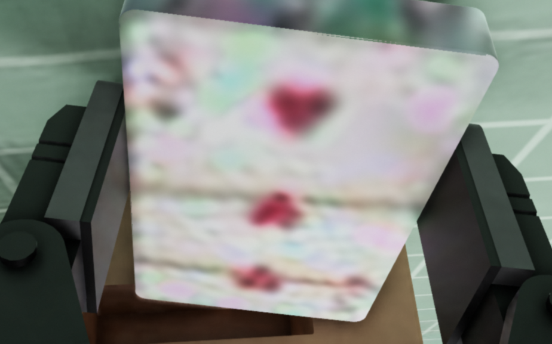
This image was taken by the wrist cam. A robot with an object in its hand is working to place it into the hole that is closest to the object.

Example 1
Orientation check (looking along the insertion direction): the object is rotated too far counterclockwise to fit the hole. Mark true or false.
False
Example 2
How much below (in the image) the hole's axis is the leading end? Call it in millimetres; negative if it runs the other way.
-3.6
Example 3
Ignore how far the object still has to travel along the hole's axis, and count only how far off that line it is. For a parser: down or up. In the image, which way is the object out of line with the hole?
up
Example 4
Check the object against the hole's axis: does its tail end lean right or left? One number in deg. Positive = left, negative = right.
-2
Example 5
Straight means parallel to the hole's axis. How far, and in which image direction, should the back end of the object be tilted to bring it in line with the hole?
2° to the left
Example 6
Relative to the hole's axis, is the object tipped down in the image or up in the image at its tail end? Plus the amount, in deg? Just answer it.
15° up
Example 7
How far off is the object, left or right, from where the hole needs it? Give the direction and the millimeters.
14.0 mm right
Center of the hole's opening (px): (196, 310)
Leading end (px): (252, 290)
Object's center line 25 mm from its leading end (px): (264, 236)
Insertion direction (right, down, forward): [-0.08, 0.43, 0.90]
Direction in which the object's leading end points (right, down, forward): [-0.11, 0.65, 0.75]
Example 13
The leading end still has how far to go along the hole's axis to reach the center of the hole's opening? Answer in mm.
Hard to tell when looking along the axis: probably 3 to 21 mm. A look from the side would settle it.
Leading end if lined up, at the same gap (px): (197, 303)
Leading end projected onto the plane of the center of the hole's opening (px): (249, 297)
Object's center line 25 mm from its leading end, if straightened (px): (262, 263)
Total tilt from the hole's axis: 15°
